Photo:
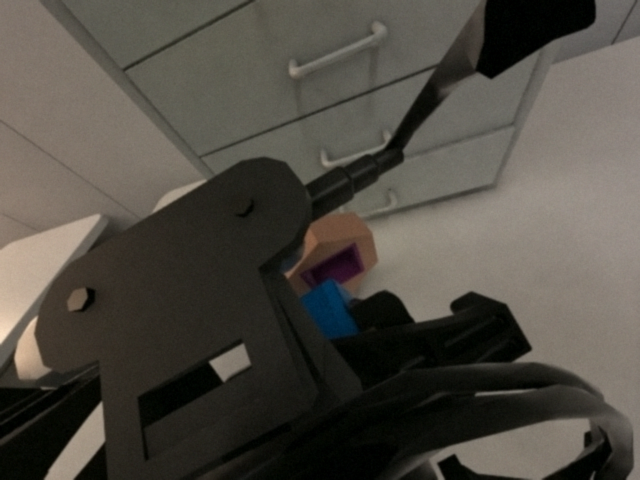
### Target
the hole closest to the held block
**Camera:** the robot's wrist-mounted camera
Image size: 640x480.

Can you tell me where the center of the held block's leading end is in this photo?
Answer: (318,299)
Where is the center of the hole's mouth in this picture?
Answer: (335,272)
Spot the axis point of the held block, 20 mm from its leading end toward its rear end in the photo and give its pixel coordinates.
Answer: (327,320)
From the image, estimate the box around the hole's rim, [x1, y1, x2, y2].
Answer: [304, 246, 361, 294]
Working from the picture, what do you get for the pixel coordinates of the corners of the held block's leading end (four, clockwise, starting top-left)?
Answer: (281,308), (331,276), (348,291), (307,316)
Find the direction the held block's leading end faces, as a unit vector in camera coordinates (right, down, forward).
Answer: [-0.40, -0.72, 0.57]
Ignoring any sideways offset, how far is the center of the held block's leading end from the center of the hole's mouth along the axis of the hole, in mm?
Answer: 19.3 mm
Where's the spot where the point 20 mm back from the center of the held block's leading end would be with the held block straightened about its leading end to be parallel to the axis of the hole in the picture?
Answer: (327,319)
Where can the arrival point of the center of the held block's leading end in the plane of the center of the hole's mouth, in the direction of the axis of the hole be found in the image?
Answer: (310,281)
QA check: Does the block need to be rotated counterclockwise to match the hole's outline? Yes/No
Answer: No
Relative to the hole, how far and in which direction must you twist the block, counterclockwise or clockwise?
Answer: Twist it 8.0° clockwise.
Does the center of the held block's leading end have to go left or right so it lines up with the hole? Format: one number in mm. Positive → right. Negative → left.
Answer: +25.4
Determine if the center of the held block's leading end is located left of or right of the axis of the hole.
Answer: left
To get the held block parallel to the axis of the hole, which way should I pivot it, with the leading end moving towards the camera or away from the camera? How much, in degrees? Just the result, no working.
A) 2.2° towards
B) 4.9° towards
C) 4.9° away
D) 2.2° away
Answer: C
